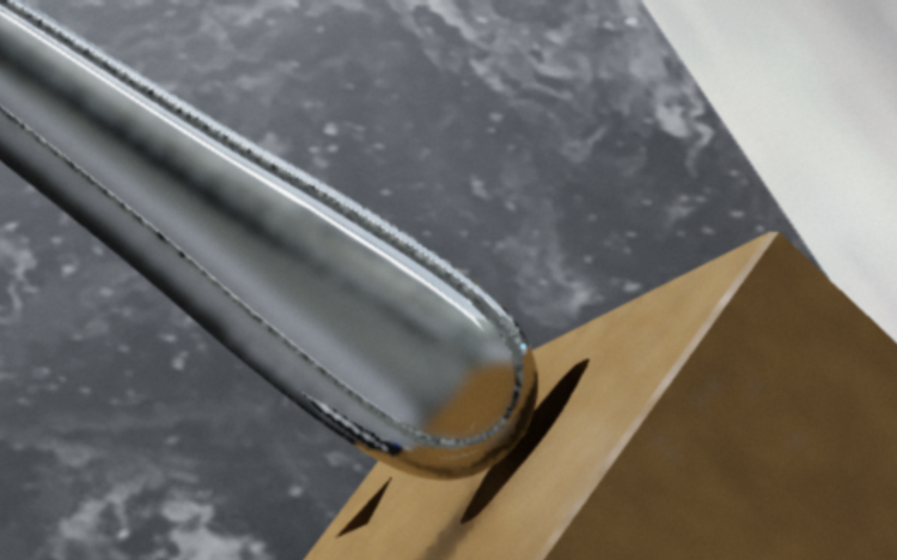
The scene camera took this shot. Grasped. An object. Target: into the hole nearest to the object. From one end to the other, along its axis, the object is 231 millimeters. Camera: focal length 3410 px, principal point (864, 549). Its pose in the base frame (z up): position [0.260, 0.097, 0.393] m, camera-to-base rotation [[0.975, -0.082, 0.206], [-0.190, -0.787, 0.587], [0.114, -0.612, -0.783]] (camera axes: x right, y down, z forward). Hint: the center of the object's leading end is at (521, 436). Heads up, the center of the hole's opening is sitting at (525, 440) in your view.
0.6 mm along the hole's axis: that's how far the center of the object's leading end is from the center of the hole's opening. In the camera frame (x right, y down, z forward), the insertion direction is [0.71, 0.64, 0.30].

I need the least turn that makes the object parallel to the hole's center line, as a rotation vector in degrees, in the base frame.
[3, 7, -2]
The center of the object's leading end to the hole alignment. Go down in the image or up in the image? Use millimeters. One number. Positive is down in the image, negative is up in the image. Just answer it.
0.0
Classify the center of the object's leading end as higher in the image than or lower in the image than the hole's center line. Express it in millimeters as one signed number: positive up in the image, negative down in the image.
0.0
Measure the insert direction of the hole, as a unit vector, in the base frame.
[0.70, -0.46, -0.55]
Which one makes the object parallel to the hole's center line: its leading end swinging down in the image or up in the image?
Down
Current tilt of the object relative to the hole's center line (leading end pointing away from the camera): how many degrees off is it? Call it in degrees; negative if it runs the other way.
-4
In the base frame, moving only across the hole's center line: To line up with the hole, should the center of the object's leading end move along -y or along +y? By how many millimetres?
+y, 0.2 mm
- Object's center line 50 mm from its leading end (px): (107, 146)
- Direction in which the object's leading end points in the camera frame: [0.79, 0.56, 0.24]
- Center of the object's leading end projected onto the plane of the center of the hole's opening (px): (525, 440)
